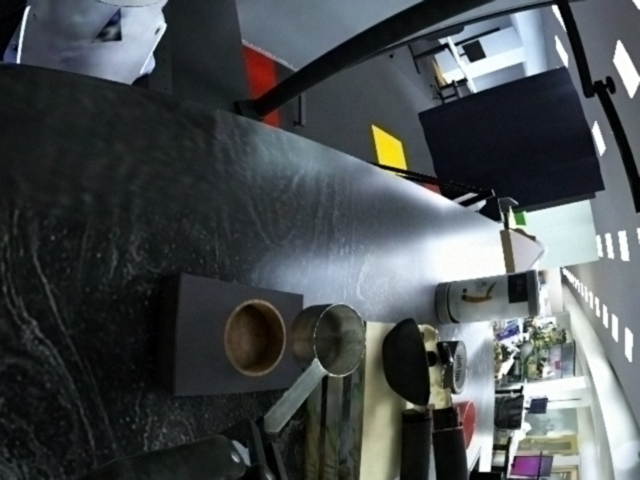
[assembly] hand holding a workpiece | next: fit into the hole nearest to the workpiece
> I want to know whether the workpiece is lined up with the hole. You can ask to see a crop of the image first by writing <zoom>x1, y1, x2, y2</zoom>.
<zoom>160, 210, 360, 410</zoom>
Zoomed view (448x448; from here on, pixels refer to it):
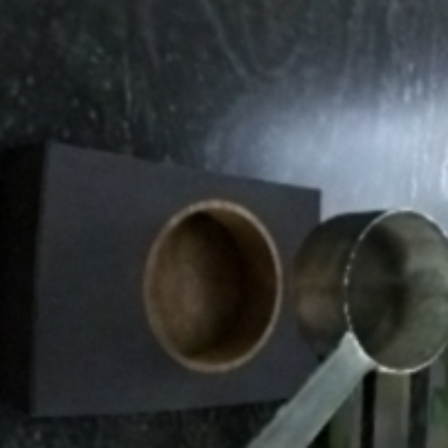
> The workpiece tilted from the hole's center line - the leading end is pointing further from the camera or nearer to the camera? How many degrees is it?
Further, 6.8°
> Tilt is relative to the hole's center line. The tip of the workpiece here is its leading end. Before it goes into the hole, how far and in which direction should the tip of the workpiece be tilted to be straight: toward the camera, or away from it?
6.8° toward the camera
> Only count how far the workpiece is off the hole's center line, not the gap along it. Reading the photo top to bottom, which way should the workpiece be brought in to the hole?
Toward the bottom
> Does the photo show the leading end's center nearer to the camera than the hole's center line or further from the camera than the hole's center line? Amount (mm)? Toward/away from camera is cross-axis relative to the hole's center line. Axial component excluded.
Further, 21 mm
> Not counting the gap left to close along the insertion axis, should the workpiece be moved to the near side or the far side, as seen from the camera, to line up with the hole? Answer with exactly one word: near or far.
near
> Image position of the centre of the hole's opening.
[218, 286]
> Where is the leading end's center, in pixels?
[345, 288]
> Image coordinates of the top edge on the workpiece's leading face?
[349, 216]
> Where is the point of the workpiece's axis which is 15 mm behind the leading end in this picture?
[383, 290]
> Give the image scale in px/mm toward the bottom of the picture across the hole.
3.4
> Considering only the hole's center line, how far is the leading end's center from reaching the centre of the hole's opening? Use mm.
30 mm
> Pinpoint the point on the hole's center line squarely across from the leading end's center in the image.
[288, 293]
